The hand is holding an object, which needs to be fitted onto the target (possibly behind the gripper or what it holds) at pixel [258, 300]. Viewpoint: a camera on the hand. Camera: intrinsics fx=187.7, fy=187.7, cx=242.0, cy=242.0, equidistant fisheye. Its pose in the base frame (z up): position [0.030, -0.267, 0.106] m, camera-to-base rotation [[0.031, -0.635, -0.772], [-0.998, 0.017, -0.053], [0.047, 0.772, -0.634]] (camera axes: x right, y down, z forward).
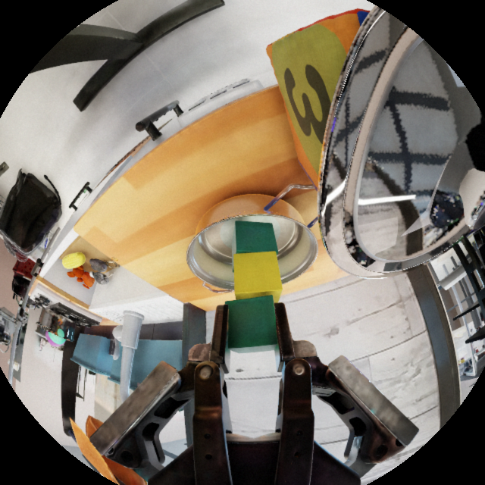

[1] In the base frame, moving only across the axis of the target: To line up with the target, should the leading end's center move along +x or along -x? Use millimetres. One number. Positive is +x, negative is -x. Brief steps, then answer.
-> Move right ≈ 3.9 mm, along [0.12, -0.99, 0.00]
Move to the far side ≈ -0.3 mm, along [-0.99, -0.12, 0.00]
x: 3.9 × 0.12 + -0.3 × -0.99 = 0.8 mm
So: 0.8
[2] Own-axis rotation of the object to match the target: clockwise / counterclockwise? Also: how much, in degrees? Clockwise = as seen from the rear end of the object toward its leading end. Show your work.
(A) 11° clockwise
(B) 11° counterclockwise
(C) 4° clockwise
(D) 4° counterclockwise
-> Across its leading end, its midline runs from (231, 308) to (274, 302)
Matched to the target, that would run from (230, 307) to (274, 304)
So it's rolled about 11° counterclockwise
So: A
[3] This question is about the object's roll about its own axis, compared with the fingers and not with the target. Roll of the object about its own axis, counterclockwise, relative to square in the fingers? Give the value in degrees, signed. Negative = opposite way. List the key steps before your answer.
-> Across its leading end, its midline runs from (231, 308) to (274, 302)
Square in the fingers, that would run from (230, 307) to (274, 304)
So it's rolled about 11° counterclockwise
So: 11
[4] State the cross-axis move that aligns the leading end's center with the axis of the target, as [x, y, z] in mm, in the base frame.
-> [0.8, -3.8, 0.0]
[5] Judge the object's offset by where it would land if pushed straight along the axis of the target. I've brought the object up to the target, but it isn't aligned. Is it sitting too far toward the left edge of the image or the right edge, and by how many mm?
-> The left edge, 3.9 mm
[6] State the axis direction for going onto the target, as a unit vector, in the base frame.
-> [0.00, 0.00, -1.00]
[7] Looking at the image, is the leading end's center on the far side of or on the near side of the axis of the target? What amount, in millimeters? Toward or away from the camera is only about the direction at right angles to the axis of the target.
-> Far side, 0.3 mm
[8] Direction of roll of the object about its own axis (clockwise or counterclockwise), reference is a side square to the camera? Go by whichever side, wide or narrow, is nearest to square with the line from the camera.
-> Counterclockwise
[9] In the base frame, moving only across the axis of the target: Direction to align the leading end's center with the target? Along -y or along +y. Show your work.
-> Move right ≈ 3.9 mm, along [0.12, -0.99, 0.00]
Move to the far side ≈ -0.3 mm, along [-0.99, -0.12, 0.00]
y: 3.9 × -0.99 + -0.3 × -0.12 = -3.8 mm
So: -y
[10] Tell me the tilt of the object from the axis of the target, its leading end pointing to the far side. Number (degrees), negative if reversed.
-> 1
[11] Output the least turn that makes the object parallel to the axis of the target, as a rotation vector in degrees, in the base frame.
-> [0, -1, 0]
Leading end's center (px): (252, 306)
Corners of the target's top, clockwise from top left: (234, 293), (283, 289), (277, 306), (237, 309)
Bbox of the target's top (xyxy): [234, 289, 283, 309]
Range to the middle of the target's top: 12.6 cm
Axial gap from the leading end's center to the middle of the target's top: 3.1 mm
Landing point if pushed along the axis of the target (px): (252, 301)
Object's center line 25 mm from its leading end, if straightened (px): (255, 343)
